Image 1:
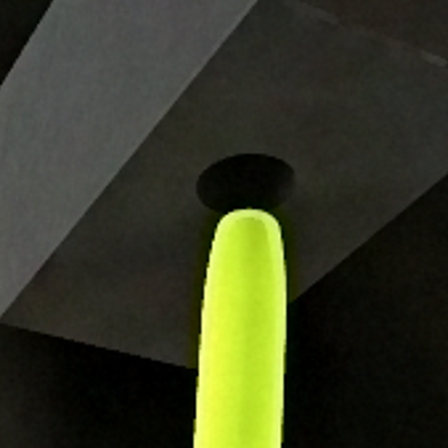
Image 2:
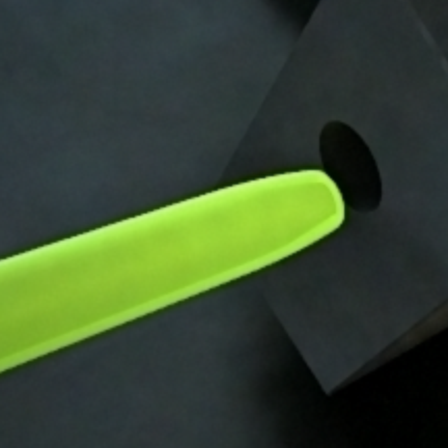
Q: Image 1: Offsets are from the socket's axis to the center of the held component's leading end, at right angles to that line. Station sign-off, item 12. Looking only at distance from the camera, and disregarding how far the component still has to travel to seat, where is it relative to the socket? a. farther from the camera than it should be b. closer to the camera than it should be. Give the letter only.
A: a
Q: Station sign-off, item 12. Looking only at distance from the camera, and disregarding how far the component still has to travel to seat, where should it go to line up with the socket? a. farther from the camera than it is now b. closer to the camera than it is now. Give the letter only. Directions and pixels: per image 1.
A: b
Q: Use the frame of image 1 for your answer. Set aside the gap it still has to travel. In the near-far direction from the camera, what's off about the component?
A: It's too far from the camera.
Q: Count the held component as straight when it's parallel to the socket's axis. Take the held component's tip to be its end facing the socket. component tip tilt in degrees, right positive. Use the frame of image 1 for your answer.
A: 5
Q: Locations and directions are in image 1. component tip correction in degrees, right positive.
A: -5
